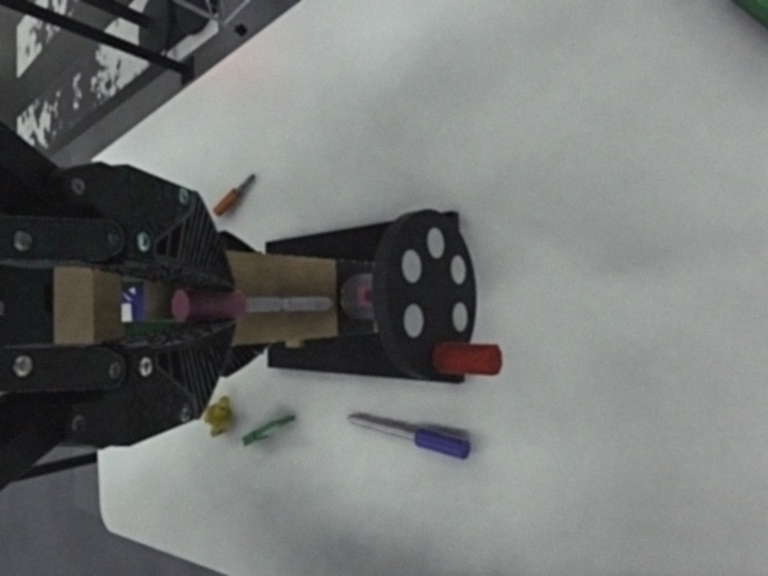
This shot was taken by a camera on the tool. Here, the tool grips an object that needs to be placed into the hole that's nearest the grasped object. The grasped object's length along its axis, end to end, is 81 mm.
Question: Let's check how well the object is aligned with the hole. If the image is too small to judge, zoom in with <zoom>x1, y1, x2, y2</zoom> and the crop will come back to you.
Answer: <zoom>270, 240, 400, 370</zoom>
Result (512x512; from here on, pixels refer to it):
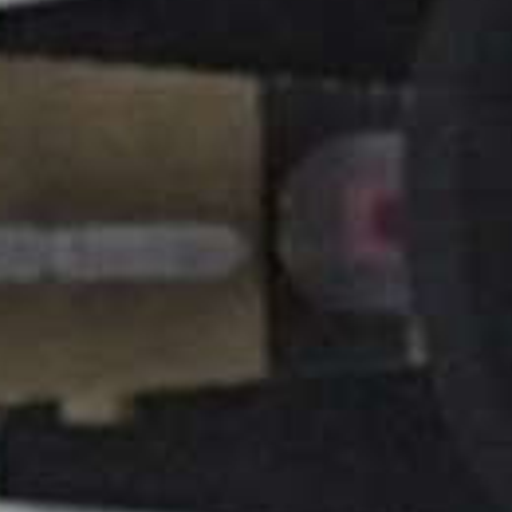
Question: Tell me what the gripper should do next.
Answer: Move the object 3.8 mm up in the image and 0.8 mm away from the camera. Then push it straight in.
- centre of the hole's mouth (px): (389, 220)
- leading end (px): (238, 250)
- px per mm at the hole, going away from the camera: 5.4
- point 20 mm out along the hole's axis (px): (293, 220)
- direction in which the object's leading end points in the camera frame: [0.61, 0.01, 0.79]
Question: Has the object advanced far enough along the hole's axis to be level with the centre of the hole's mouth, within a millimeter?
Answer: no
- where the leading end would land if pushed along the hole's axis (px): (393, 247)
